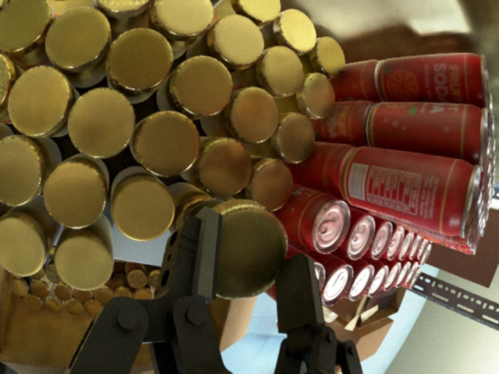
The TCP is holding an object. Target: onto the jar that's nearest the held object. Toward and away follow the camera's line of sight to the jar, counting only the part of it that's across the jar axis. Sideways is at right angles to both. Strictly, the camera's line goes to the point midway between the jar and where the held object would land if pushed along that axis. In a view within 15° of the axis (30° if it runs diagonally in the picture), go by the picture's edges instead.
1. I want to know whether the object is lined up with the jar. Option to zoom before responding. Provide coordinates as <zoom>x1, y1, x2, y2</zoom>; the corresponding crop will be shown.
<zoom>80, 90, 340, 350</zoom>
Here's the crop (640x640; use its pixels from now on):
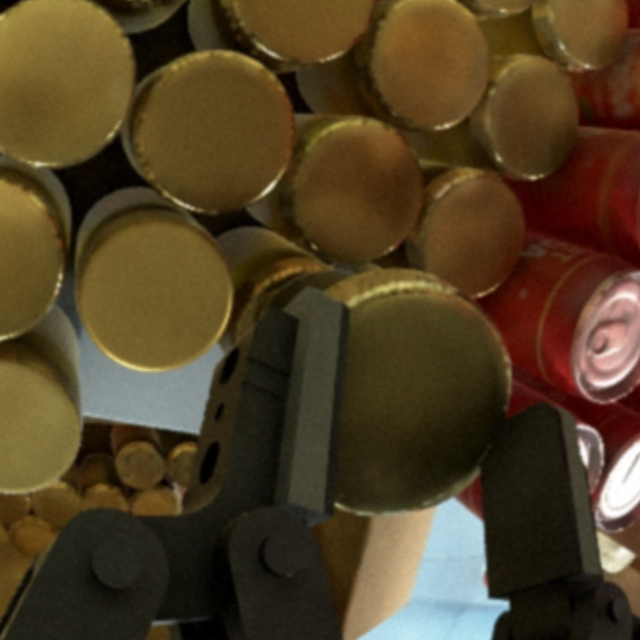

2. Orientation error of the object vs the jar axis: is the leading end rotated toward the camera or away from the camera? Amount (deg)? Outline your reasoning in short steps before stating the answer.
If it were straight, the object would be seen about 38° from end-on
It's seen about 31° from end-on
Its tail end leans 38 - 31 = 7° toward the camera, so its leading end points away from the camera
=> away, 7°

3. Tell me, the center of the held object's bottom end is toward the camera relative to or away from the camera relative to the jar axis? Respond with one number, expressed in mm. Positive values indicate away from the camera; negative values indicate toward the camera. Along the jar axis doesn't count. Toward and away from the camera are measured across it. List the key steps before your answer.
Leading end at (384, 389), jar at (436, 437)
Gap along the axis ≈ 7.0 mm
Pushed straight on, it lands at (369, 376)
Its miss has a component of 89.8 px toward the camera
Scale that way ≈ 3.33 px/mm
Offset = 89.8 / 3.33 = 27.0 mm
=> -27.0
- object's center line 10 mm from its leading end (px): (405, 407)
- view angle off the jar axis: 44°
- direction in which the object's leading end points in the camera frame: [-0.43, -0.13, 0.89]
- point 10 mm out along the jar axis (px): (459, 456)
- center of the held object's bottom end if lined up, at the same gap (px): (452, 450)
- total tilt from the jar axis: 6°
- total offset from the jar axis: 27.0 mm
